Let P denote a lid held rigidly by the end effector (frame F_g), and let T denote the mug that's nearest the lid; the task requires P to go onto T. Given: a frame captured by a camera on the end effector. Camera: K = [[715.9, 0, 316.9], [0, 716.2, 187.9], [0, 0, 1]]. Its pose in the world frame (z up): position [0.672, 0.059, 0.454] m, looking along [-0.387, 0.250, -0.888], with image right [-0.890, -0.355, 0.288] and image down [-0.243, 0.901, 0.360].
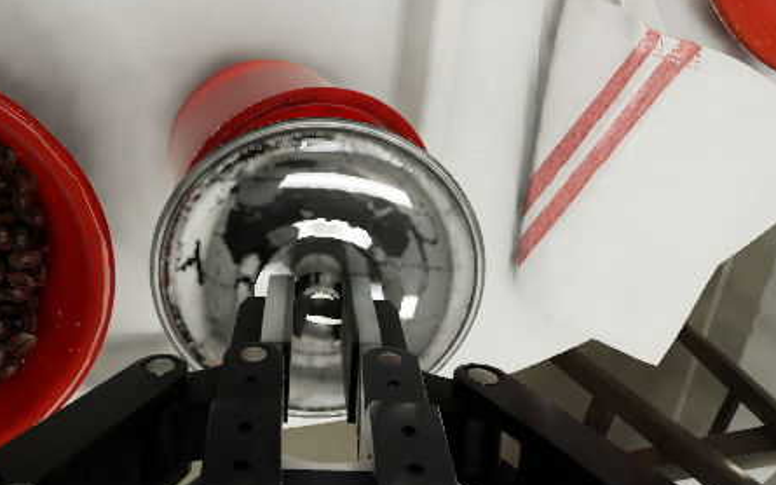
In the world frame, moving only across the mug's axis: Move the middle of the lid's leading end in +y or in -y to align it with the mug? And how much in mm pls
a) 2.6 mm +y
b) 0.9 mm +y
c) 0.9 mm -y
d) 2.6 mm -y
d
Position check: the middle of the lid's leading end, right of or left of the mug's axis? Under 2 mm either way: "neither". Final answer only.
left
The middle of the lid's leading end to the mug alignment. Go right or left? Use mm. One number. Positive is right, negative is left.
+8.9
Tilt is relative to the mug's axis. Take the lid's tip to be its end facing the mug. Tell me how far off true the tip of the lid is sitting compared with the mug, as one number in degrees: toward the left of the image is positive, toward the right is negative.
-16.1°
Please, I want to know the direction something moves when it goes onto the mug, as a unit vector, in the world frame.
[0.00, 0.00, -1.00]
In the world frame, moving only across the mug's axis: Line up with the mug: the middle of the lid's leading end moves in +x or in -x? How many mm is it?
-x, 8.6 mm
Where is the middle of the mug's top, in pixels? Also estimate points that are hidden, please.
[314, 227]
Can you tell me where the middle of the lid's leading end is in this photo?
[318, 276]
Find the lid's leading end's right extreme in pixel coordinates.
[484, 275]
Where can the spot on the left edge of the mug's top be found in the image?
[176, 244]
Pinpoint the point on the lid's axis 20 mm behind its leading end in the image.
[319, 313]
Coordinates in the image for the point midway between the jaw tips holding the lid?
[318, 305]
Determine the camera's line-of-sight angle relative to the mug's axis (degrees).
29.8 deg
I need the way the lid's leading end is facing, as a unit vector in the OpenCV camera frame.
[-0.01, -0.35, 0.94]
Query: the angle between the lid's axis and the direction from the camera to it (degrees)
27.7 deg
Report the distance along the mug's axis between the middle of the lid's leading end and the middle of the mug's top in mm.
34.0 mm
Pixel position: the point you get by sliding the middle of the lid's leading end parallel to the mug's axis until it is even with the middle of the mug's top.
[288, 228]
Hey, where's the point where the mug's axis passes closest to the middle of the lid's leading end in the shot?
[347, 274]
